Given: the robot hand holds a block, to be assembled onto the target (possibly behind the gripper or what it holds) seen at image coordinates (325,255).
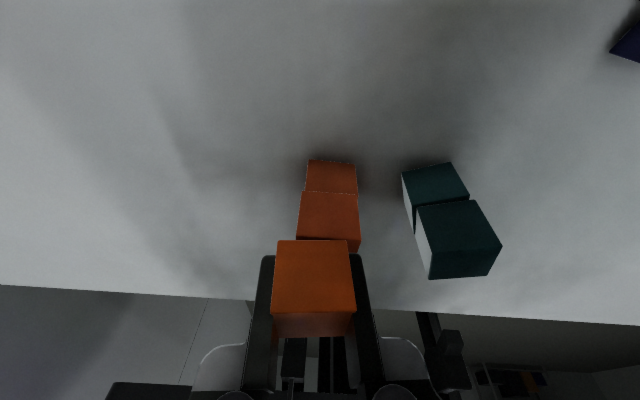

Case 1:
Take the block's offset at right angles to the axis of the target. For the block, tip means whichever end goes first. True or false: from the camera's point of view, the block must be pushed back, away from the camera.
True
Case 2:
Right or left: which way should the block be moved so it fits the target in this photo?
right
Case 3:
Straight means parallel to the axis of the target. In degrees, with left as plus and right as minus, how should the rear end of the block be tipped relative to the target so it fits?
+5°
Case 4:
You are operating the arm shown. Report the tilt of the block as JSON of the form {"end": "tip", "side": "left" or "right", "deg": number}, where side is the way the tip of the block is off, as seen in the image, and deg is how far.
{"end": "tip", "side": "left", "deg": 5}
